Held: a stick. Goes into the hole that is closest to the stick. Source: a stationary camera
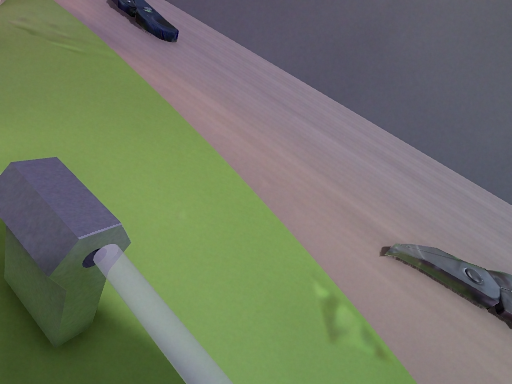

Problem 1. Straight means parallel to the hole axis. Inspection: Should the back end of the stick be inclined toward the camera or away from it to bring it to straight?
The back end should be inclined 6° away from the camera.
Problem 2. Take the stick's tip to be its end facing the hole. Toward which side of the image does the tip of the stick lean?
Right
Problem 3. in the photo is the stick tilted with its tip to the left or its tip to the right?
right
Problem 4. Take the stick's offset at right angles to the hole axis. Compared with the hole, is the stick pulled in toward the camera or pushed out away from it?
Pulled in
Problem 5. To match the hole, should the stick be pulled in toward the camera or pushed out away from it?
Pushed out
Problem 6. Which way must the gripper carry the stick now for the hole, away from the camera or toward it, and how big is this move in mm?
Away from the camera, 7.8 mm.
